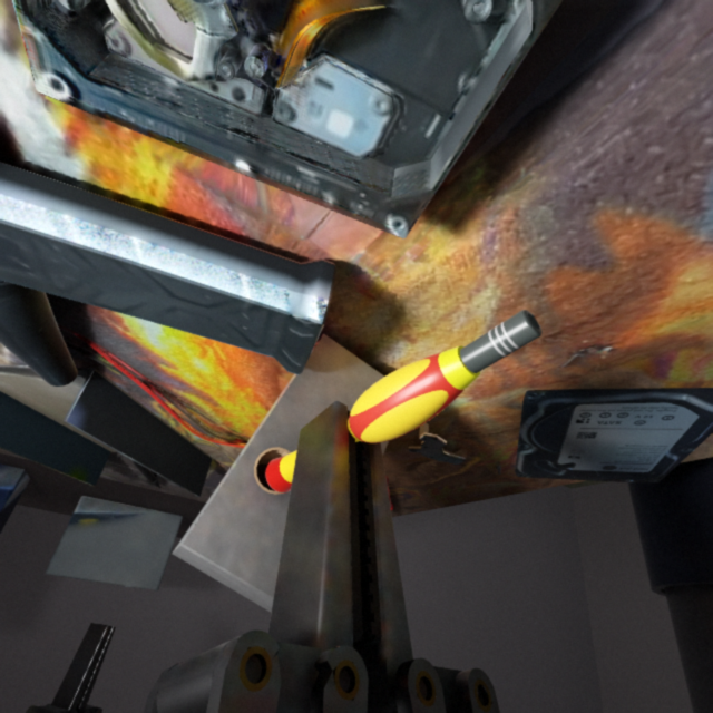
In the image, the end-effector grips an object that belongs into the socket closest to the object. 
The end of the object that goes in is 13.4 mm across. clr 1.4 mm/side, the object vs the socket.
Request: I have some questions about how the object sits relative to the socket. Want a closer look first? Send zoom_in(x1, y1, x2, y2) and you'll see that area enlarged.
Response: zoom_in(220, 420, 340, 540)
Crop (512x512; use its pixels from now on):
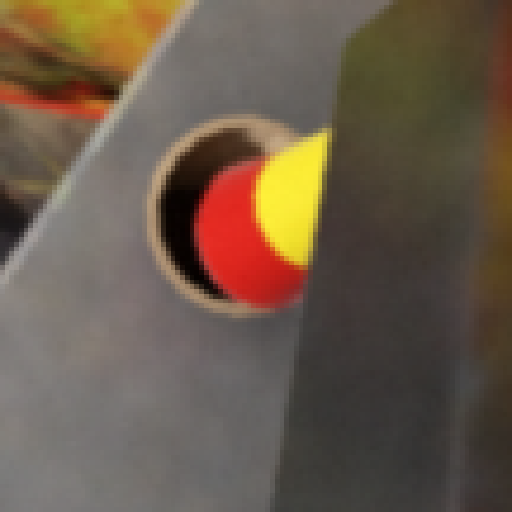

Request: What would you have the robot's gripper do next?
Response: Tilt the object's tail end 16° left and 8° down in the image, pivoting on its leading end. Move the object 3.5 mm up in the image. Then push it straight in.

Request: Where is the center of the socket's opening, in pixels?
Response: (245, 213)

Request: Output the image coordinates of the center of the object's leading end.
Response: (253, 240)

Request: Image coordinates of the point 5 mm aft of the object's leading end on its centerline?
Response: (283, 222)

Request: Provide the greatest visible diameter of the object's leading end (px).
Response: 146 px

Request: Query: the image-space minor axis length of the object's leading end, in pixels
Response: 120 px

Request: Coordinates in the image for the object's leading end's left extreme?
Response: (189, 226)

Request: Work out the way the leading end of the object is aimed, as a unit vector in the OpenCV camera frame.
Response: [-0.64, 0.49, 0.59]

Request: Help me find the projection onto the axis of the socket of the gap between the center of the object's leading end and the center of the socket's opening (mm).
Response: 4.5 mm
